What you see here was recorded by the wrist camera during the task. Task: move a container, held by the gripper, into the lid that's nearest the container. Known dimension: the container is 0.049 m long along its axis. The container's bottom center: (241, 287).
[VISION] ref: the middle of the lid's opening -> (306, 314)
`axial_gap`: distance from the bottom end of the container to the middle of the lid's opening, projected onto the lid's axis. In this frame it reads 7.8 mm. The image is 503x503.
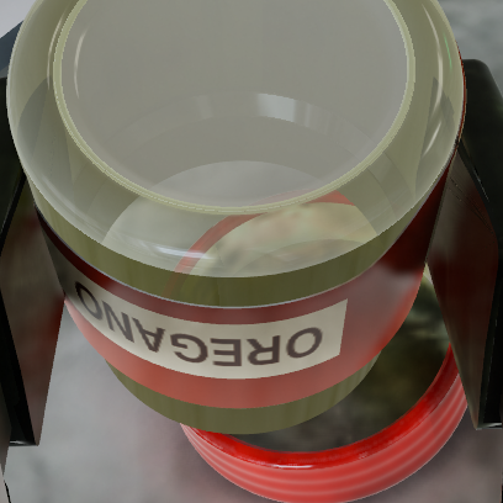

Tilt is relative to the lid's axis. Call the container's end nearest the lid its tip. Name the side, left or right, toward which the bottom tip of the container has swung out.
left

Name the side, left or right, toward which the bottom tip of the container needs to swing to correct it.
right

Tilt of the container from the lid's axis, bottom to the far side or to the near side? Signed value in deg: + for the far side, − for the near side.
8.5

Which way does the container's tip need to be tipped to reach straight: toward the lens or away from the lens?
Toward the lens, by 8.5°.

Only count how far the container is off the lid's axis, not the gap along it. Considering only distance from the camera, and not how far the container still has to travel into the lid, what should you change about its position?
Move it closer to the camera

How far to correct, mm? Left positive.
-7 mm

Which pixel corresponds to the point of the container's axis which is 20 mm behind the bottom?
(238, 210)

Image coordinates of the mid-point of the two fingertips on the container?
(235, 133)

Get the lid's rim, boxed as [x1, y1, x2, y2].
[165, 195, 456, 452]

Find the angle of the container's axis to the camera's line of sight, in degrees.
26.8

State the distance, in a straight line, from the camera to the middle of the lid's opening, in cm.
15.2 cm

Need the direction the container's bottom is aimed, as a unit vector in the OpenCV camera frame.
[0.02, 0.53, 0.85]

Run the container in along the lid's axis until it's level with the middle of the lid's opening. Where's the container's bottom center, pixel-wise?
(252, 317)

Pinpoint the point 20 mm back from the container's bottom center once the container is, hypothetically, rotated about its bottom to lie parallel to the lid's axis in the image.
(205, 198)
